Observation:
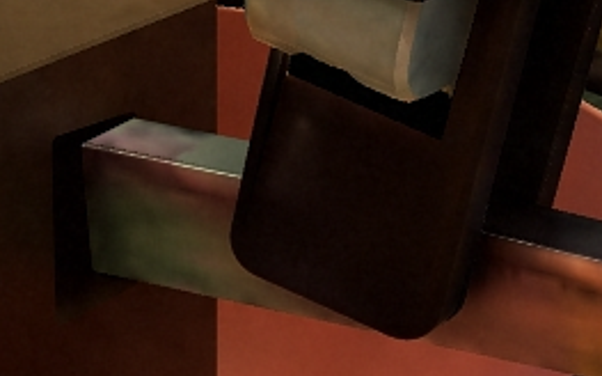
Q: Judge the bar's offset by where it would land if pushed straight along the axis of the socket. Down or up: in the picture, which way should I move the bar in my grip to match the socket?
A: down
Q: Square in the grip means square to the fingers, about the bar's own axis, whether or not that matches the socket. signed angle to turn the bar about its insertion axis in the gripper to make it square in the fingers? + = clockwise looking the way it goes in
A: +5°
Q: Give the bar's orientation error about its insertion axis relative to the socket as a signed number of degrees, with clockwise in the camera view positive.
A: -7°
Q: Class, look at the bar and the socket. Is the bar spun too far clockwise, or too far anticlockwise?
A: anticlockwise
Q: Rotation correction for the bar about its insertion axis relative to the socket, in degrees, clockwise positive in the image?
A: +7
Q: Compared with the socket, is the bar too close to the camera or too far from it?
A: Too close
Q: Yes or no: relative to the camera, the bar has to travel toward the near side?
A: No
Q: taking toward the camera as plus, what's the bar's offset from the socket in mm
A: +1.5 mm
